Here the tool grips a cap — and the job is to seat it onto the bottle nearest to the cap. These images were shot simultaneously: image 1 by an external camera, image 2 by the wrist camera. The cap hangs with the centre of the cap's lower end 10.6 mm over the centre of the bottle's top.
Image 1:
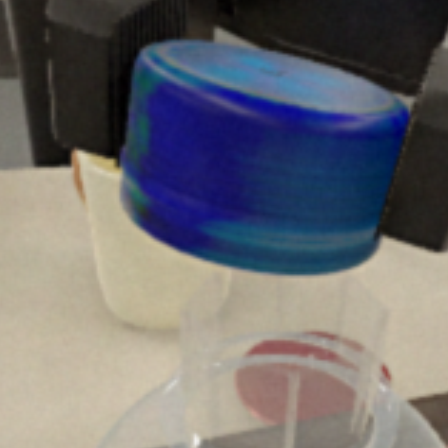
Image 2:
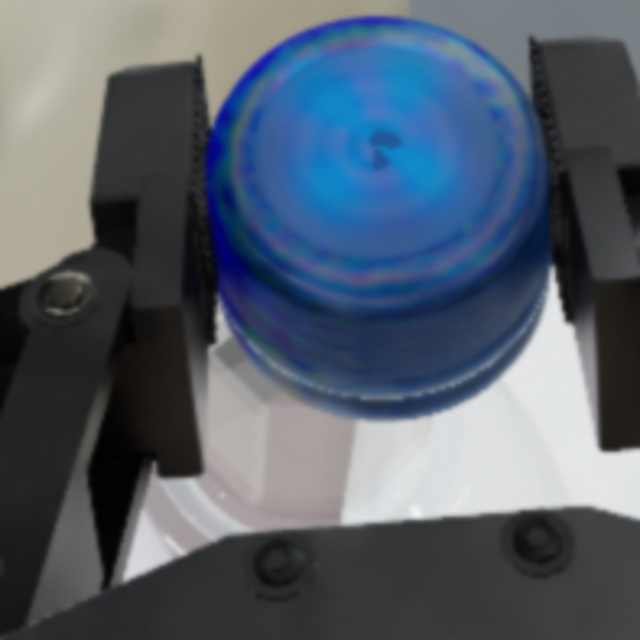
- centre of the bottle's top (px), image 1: (287, 310)
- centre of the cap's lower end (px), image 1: (254, 215)
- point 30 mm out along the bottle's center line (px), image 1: (302, 67)
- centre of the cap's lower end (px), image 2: (381, 260)
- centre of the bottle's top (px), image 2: (313, 305)
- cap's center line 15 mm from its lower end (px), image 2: (376, 161)
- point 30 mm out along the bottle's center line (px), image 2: (333, 81)
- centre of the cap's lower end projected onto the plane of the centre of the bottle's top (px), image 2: (373, 335)
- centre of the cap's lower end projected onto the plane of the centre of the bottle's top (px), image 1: (252, 288)

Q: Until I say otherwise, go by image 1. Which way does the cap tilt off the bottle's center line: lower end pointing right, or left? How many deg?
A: left, 8 degrees

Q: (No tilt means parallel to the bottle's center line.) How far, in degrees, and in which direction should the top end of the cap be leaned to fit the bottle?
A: 8° to the left

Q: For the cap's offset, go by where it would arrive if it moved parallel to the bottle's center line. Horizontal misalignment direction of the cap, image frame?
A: left

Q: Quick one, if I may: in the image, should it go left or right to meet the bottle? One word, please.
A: right

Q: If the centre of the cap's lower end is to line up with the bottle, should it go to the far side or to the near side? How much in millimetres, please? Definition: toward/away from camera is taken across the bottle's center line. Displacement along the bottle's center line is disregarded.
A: near side, 4.7 mm

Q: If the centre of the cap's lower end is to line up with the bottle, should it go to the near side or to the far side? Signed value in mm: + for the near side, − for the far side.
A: 4.7

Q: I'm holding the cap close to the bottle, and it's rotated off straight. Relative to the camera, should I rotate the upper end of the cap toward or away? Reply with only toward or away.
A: toward

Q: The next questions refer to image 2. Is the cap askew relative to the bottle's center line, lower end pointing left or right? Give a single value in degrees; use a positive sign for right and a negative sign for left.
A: 6

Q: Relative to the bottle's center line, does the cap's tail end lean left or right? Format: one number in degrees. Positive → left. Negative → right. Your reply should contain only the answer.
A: 6
